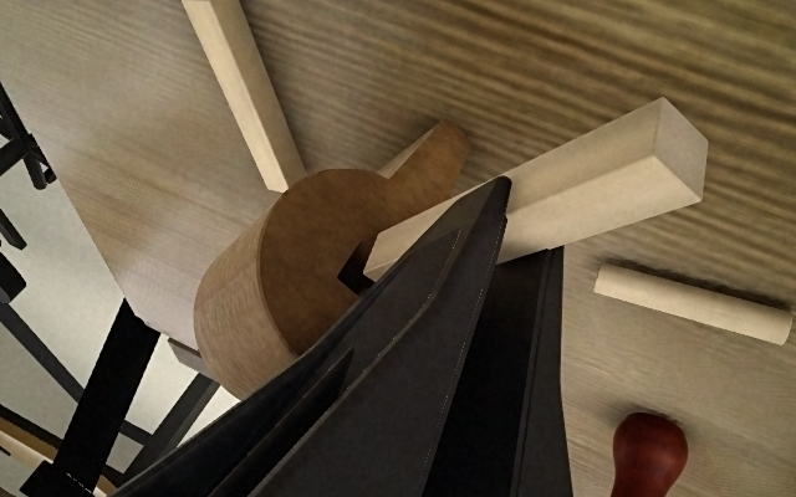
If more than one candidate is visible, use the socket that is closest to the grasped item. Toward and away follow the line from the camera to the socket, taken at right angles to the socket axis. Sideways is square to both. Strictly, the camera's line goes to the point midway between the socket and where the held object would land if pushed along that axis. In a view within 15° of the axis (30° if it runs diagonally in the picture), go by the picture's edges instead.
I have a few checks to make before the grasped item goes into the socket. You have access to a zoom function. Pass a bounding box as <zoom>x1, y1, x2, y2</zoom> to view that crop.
<zoom>300, 210, 430, 340</zoom>
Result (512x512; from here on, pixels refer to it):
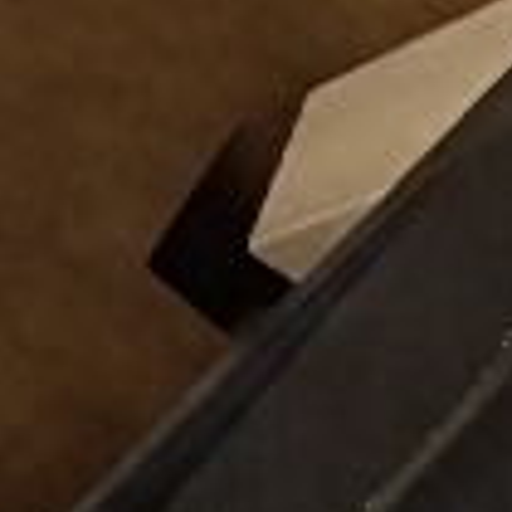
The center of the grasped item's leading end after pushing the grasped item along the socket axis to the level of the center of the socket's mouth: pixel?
(282, 253)
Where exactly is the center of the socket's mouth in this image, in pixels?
(272, 251)
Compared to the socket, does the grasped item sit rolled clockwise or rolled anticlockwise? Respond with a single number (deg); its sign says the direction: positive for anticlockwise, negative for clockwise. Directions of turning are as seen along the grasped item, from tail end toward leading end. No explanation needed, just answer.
11
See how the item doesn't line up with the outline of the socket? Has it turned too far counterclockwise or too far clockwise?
counterclockwise
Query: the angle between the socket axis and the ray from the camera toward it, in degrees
33
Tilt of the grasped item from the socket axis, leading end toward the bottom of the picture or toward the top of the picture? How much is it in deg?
4° up
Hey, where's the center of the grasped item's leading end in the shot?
(350, 216)
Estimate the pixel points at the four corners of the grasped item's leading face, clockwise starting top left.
(308, 87), (451, 183), (392, 346), (242, 251)
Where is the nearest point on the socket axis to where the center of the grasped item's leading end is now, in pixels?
(340, 214)
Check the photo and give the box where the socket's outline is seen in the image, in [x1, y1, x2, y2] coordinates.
[142, 111, 393, 395]
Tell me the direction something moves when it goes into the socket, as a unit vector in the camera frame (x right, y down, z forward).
[-0.52, 0.30, 0.80]
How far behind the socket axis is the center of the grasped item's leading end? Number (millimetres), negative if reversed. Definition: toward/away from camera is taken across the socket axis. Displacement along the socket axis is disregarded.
0.6
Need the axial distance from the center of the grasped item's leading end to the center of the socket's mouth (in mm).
7.6
